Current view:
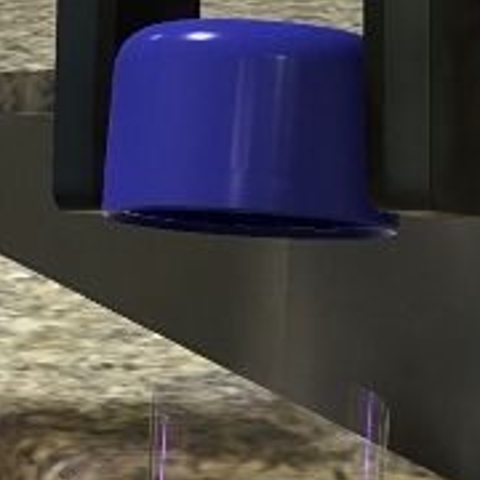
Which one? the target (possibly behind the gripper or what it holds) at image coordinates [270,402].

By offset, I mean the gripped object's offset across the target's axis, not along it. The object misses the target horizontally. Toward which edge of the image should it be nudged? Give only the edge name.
right
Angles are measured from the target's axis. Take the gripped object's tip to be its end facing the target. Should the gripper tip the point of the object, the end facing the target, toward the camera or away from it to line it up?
Away from it
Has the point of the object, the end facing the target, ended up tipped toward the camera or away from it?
Toward the camera
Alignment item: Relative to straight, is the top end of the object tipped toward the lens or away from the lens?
The top end is tipped 18° away from the lens.
